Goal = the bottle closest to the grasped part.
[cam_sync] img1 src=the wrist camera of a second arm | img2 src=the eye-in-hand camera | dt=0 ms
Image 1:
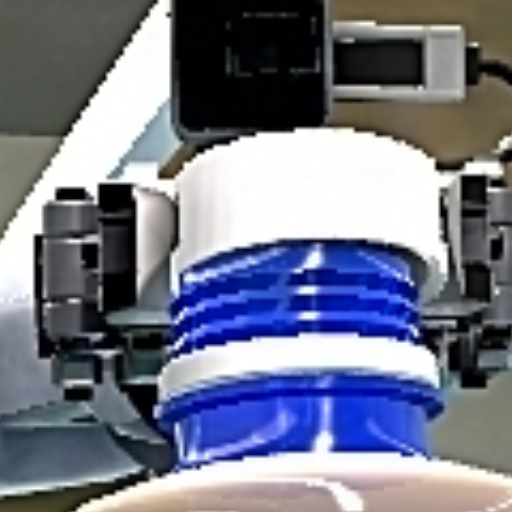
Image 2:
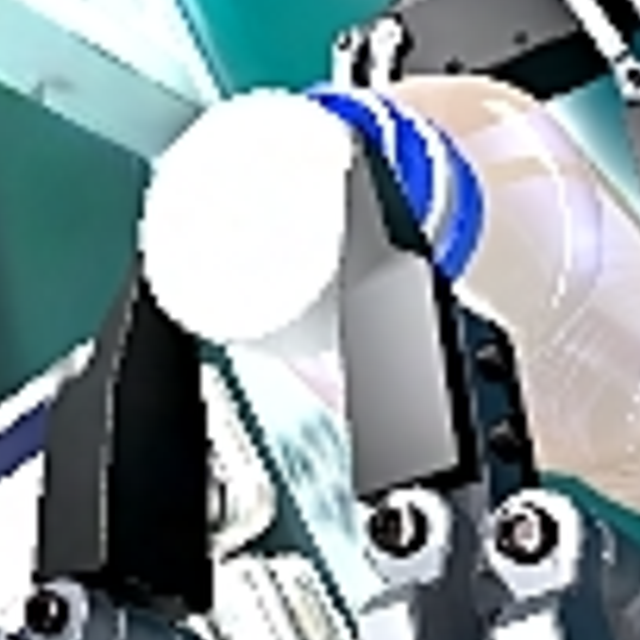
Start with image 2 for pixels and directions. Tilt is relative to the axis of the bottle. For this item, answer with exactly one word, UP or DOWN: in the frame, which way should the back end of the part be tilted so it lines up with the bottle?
UP
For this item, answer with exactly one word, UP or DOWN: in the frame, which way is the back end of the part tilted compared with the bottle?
DOWN
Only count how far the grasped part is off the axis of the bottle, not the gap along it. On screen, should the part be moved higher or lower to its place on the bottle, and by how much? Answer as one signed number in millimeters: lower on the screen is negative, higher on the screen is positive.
+10 mm
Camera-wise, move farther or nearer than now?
Farther
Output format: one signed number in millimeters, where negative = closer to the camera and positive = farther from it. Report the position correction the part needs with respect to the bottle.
7
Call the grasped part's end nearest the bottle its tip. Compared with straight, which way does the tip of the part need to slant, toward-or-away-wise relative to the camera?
Toward the camera
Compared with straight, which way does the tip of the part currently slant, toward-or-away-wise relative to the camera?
Away from the camera
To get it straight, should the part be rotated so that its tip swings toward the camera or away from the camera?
Toward the camera
